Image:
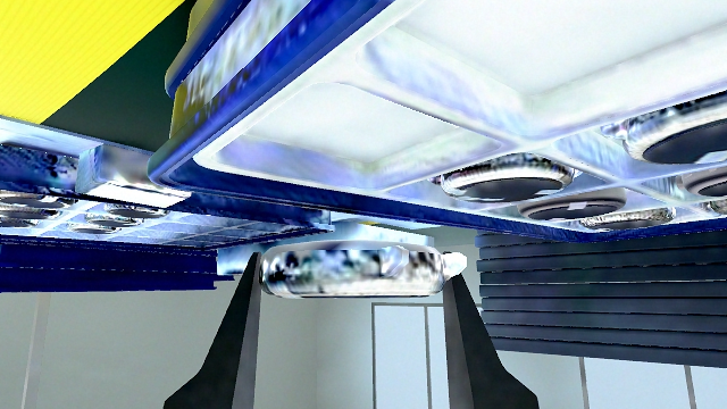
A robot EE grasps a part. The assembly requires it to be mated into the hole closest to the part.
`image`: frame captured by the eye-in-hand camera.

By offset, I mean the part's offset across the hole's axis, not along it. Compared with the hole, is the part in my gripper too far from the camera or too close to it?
It's too close to the camera.
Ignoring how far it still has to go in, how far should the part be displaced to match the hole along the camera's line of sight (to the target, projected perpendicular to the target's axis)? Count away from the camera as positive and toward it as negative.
+2.4 mm
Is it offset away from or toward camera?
Toward
